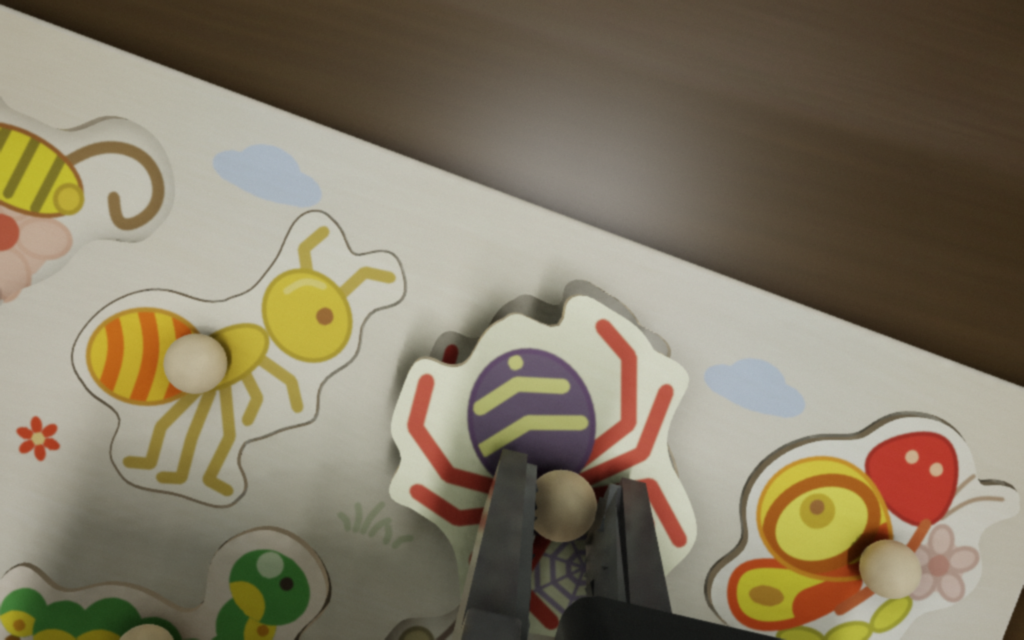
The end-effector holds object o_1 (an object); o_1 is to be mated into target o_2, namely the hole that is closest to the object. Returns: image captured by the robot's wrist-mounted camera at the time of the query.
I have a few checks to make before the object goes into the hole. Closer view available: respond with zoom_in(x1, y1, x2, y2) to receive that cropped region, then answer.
zoom_in(330, 90, 880, 640)
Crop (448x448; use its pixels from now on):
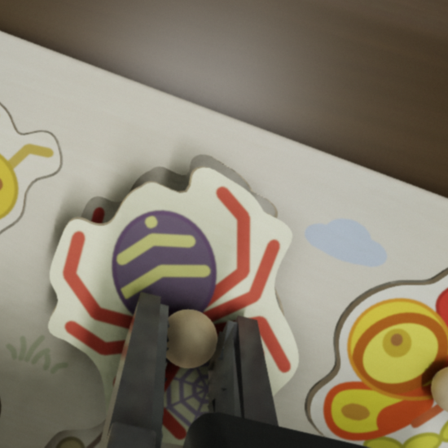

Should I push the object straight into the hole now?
No. Tilt the object's tail end 3 deg toward the top of the picture, pivoting on its leading end. Shift the object 4 mm to the right and 2 mm toward the top of the picture. Then push it straight in.
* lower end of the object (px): (180, 306)
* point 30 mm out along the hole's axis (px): (196, 299)

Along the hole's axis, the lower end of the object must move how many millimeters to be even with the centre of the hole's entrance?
Unclear when looking along the axis: roughly 25 to 46 mm. A side view would help.
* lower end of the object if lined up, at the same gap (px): (196, 299)
